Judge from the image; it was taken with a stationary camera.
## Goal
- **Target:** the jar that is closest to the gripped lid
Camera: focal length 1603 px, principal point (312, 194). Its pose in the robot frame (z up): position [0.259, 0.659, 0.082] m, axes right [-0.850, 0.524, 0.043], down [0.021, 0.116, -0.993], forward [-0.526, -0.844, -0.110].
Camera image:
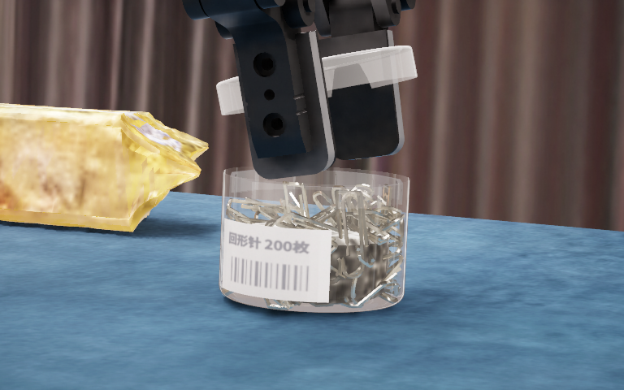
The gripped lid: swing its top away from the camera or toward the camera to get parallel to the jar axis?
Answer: Toward
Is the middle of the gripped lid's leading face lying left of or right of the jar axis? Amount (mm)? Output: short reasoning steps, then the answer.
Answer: Lower end at (319, 95), jar at (316, 177)
Gap along the axis ≈ 23.7 mm
Pushed straight on, it lands at (316, 177)
Its miss has a component of 0.4 px left
Scale that way ≈ 3.46 px/mm
Offset = 0.4 / 3.46 = 0.1 mm
Answer: Left, 0.1 mm
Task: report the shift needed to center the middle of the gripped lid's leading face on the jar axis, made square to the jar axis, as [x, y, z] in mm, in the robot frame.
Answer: [-0.2, 0.0, 0.0]
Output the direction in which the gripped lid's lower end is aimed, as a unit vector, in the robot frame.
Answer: [-0.16, 0.19, -0.97]
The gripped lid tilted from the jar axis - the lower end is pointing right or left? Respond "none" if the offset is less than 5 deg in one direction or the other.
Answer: Right
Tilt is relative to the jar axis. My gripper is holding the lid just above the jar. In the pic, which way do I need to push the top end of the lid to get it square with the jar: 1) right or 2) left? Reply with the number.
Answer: 1
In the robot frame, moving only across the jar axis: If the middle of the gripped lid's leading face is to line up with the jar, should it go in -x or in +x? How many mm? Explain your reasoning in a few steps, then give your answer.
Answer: Move right ≈ 0.1 mm, along [-0.85, 0.53, 0.00]
Move away from the camera ≈ 0.1 mm, along [-0.53, -0.85, 0.00]
x: 0.1 × -0.85 + 0.1 × -0.53 = -0.1 mm
Answer: -x, 0.1 mm
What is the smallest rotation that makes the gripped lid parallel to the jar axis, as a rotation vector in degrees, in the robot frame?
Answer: [-11, -9, 0]
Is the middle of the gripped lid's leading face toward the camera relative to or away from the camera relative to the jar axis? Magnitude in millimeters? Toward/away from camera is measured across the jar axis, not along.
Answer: Can't tell exactly from this view: somewhere between 9.0 mm toward and 4.0 mm away. I'd look again from closer, or from another side.
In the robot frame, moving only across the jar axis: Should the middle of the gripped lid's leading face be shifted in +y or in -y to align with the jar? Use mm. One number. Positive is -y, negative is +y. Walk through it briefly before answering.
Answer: Move right ≈ 0.1 mm, along [-0.85, 0.53, 0.00]
Move away from the camera ≈ 0.1 mm, along [-0.53, -0.85, 0.00]
y: 0.1 × 0.53 + 0.1 × -0.85 = 0.0 mm
Answer: 0.0
